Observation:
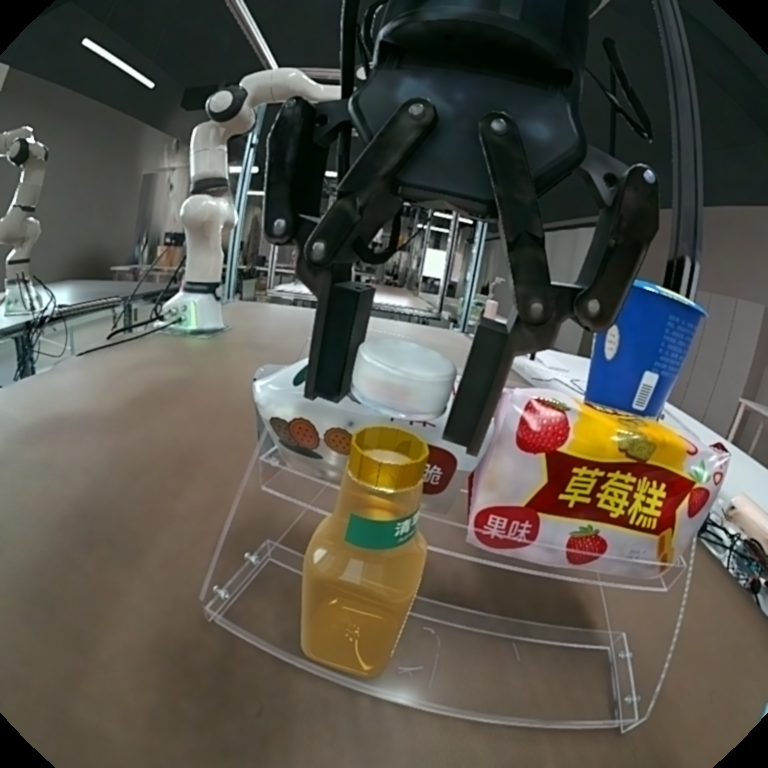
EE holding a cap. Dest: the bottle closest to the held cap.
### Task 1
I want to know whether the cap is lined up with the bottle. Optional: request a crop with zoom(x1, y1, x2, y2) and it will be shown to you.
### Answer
zoom(310, 310, 490, 490)
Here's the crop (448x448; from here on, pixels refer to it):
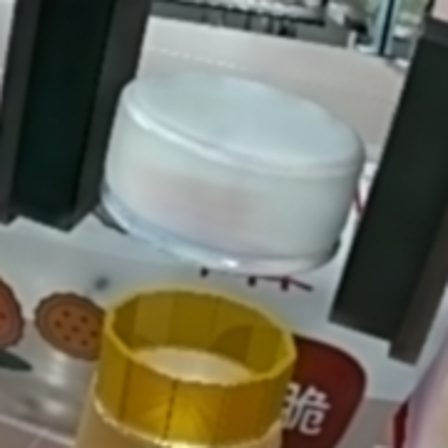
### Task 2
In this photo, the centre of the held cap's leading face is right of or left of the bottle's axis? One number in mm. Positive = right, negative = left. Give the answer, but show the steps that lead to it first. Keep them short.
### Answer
Leading end at (221, 212), bottle at (200, 331)
Gap along the axis ≈ 21.8 mm
Pushed straight on, it lands at (198, 332)
Its miss has a component of 1.3 px left
Scale that way ≈ 5.96 px/mm
Offset = 1.3 / 5.96 = 0.2 mm
Final answer: -0.2
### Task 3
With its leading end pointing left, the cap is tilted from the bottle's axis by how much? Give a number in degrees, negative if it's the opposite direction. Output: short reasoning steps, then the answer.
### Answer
Leading end at (221, 212)
10 mm back along its center line: (236, 155)
If it were straight, that would be at (232, 152)
The difference has a component of 4.2 px right
At about 6.5 px/mm, that's 4.2 / 6.5 = 0.6 mm
Its top leans asin(0.6 / 10) = 3° that way, so its leading end points left
Final answer: 3
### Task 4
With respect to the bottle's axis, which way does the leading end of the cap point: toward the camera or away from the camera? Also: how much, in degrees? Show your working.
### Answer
If it were straight, the cap would be seen about 70° from end-on
It's seen about 66° from end-on
Its top leans 70 - 66 = 4° toward the camera, so its leading end points away from the camera
Final answer: 4° away
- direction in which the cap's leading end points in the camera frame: [-0.21, 0.89, 0.39]
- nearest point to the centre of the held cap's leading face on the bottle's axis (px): (223, 211)
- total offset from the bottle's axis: 0.5 mm
